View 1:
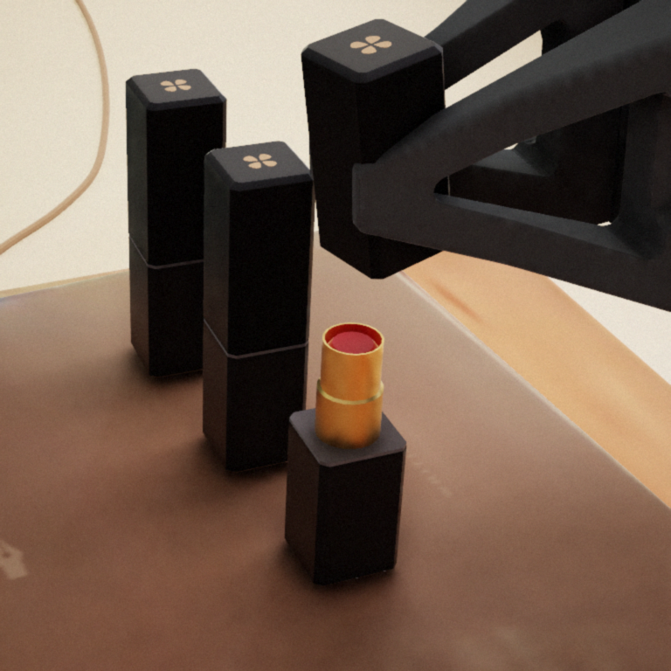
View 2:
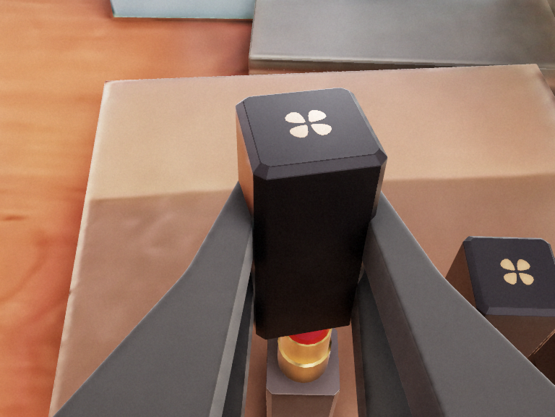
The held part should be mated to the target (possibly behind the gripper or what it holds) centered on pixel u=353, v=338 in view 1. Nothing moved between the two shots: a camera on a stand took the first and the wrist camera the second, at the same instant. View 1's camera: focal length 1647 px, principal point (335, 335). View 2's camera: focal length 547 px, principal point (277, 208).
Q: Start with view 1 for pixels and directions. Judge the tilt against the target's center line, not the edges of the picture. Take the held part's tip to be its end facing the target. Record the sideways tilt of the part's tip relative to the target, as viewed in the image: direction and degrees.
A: Right, 7°
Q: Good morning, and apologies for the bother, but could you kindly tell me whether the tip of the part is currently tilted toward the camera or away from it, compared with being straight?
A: Away
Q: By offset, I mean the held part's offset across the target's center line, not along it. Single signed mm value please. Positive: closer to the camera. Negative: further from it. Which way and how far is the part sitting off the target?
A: 1.2
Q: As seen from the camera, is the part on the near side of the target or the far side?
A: near
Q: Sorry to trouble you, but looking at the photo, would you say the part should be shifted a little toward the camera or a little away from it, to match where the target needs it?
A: away
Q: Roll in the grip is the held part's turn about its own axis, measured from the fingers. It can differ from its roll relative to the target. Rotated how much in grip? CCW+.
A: +13°
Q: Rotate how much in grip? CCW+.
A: -13°
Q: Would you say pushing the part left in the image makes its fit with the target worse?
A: No
